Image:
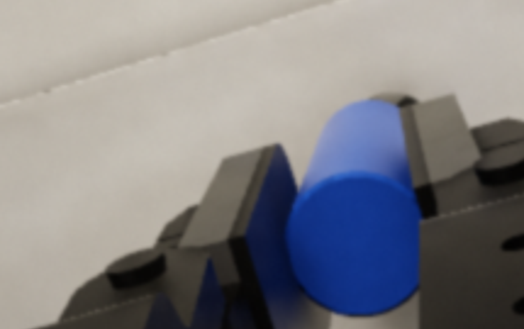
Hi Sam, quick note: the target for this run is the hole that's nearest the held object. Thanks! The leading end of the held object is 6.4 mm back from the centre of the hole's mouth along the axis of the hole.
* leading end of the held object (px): (371, 153)
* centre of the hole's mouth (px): (393, 150)
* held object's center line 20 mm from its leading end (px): (367, 184)
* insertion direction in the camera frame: [0.50, -0.04, 0.87]
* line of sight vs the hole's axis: 28 degrees
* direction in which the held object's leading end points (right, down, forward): [0.05, -0.12, 0.99]
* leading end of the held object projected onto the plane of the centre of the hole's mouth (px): (391, 148)
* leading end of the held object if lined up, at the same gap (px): (372, 154)

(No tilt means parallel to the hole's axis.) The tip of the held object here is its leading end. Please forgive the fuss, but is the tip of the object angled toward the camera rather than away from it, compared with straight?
No

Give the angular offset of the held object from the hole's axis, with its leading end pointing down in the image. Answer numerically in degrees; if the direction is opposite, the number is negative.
-11

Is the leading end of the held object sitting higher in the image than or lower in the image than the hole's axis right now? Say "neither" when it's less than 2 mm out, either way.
neither
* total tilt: 27 degrees
